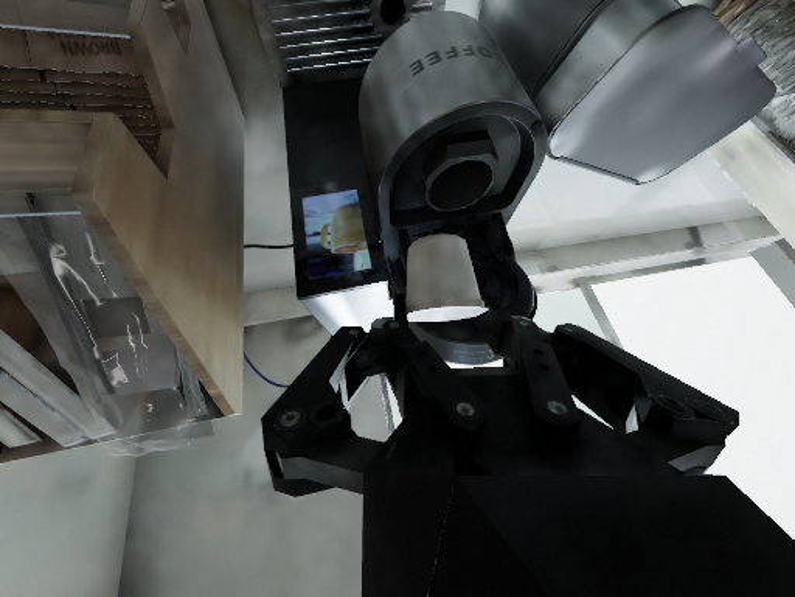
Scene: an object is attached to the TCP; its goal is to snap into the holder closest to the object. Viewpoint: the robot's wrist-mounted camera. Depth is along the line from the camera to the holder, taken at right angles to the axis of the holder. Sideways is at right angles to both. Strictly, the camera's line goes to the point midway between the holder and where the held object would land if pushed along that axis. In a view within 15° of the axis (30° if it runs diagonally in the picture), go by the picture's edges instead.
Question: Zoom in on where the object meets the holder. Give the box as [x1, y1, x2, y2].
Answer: [290, 140, 520, 370]
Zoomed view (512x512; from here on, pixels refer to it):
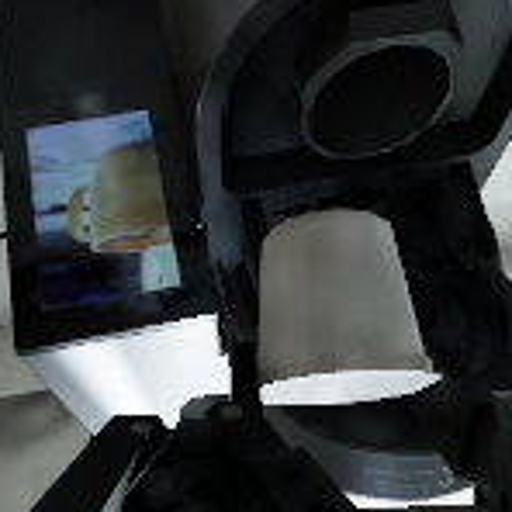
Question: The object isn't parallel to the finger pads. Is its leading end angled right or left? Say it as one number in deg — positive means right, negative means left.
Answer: -3
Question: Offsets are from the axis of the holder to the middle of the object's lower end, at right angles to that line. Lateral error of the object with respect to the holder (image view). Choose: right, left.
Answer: Left
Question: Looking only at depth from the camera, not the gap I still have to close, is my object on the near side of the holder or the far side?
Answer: It's on the near side.
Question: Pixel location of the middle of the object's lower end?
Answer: [326, 237]
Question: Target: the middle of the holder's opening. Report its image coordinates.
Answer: [378, 104]
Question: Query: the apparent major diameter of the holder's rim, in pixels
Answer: 153 px
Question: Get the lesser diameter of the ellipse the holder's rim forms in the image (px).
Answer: 93 px
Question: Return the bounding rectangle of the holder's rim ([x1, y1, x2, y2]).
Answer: [308, 43, 449, 153]
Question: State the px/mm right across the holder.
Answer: 3.3
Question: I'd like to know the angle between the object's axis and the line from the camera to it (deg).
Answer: 67°
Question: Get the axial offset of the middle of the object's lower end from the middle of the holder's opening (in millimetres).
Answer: 46.2 mm
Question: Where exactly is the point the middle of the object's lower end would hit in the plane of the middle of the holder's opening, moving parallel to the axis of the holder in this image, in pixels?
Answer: [287, 114]
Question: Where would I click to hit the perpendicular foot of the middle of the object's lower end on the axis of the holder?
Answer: [424, 223]
